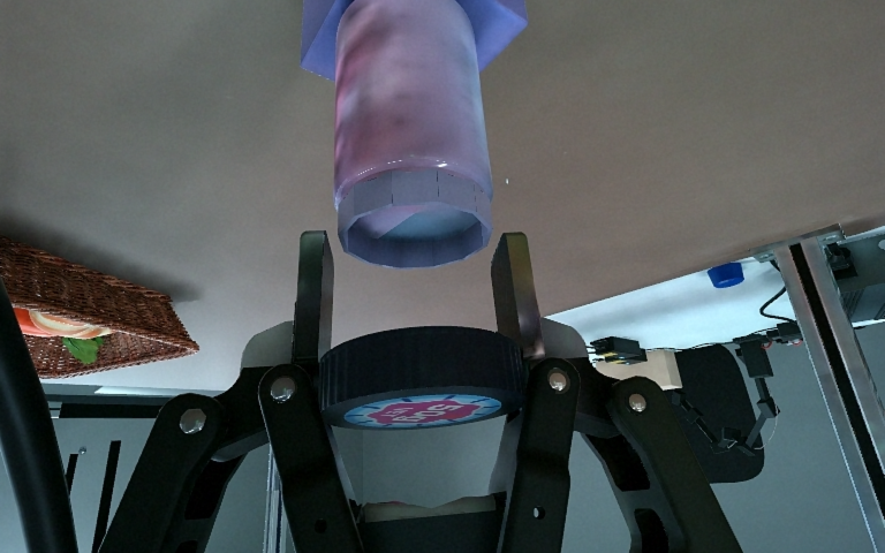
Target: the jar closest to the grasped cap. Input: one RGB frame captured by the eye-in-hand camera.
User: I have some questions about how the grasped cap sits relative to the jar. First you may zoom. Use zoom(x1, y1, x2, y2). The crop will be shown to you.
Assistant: zoom(190, 140, 580, 530)
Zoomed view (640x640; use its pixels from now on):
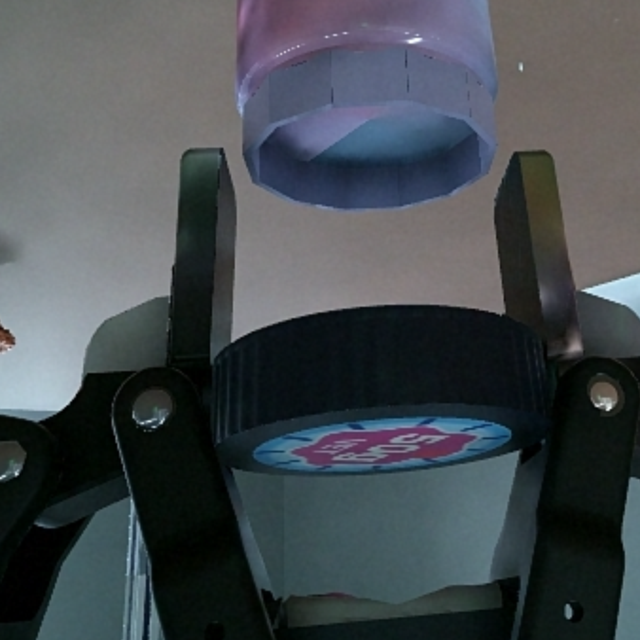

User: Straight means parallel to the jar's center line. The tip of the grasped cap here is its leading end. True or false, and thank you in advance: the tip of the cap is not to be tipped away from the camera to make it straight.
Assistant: True
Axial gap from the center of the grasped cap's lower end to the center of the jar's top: 36.3 mm
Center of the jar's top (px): (371,164)
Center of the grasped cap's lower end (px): (379,361)

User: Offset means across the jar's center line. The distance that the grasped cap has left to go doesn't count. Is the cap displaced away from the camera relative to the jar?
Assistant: No

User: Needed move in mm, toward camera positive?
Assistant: -2.9 mm

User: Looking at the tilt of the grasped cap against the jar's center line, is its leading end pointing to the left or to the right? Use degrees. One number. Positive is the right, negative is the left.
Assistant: -1
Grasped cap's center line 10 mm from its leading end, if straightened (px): (382,425)
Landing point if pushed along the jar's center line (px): (369,157)
